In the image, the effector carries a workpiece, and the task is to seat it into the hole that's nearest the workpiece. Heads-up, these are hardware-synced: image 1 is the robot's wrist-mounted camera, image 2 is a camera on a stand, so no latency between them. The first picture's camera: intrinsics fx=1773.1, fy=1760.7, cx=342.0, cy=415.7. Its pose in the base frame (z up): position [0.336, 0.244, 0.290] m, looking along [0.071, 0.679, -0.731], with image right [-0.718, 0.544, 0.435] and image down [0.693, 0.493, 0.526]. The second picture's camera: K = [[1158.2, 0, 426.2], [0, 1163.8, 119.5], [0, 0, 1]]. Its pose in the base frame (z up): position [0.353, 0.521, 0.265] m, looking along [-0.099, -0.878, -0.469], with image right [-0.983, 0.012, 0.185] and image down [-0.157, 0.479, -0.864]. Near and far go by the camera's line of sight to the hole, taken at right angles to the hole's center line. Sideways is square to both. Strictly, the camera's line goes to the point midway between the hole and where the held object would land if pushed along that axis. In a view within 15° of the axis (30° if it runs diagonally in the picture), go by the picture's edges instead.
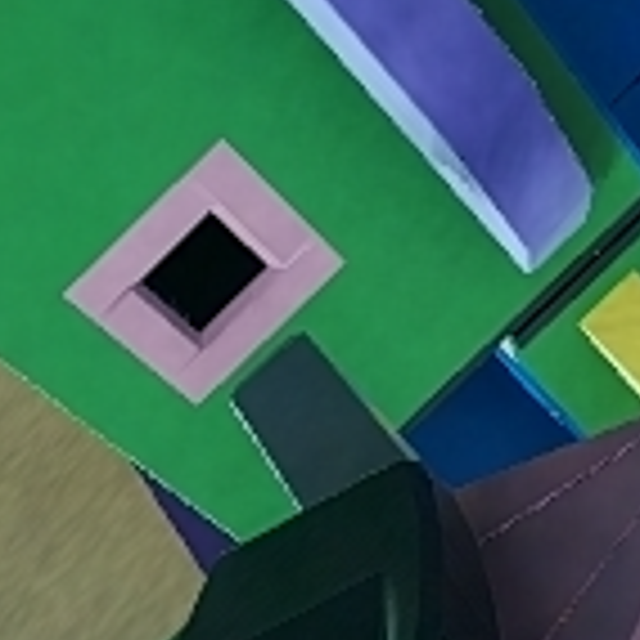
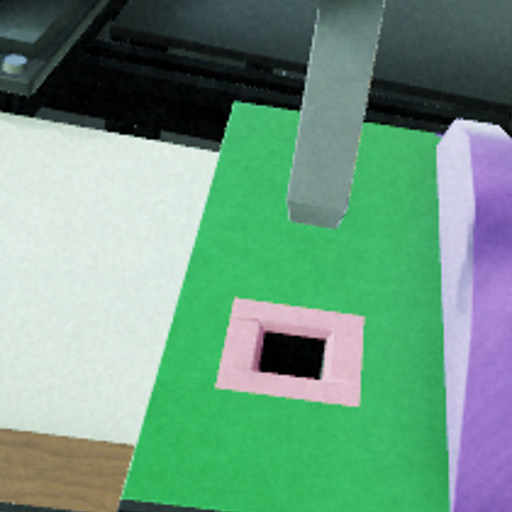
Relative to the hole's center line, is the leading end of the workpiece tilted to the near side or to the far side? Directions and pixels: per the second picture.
Near side

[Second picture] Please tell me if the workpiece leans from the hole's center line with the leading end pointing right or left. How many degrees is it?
0 degrees

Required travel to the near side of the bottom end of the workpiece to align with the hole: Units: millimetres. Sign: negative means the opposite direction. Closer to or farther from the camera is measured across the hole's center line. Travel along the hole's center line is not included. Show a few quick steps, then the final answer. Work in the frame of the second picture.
The second picture: leading end at (314, 218), hole at (294, 350)
The first picture: leading end at (287, 383), hole at (209, 278)
Let g be the gap along the axis, d the offset away from the second picture's camera, and s the offset to the right in the second picture
s ≈ -0.3 mm
In the second picture it looks 21.6 mm out along the axis: 0.76 g + 0.64 d = 21.6
In the first picture it looks 13.0 mm out along the axis: 0.6 g - 0.8 d - 0.08 s = 13.0
Solving: g = 25.8 mm, d = 3.1 mm
Answer: +3.1

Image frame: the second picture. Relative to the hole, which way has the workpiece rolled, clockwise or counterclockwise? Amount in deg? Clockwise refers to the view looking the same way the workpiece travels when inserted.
Clockwise, 1 degree

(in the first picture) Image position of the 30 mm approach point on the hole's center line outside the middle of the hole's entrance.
(324, 419)

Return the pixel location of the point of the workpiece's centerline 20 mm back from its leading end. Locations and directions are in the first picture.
(347, 463)

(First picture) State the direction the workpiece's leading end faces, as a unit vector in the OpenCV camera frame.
[-0.30, -0.38, 0.88]

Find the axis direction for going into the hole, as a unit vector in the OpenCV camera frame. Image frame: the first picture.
[-0.44, -0.53, 0.73]

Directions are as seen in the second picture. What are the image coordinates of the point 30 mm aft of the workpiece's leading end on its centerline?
(345, 43)

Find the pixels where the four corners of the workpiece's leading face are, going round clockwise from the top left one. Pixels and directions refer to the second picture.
(291, 206), (340, 214), (338, 231), (287, 223)

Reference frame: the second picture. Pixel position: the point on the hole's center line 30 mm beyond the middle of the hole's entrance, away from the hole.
(318, 207)

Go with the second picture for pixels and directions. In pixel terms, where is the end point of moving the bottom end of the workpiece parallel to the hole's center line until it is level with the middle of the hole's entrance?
(294, 338)

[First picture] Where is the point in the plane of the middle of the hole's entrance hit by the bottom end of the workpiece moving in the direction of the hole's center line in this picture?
(191, 264)
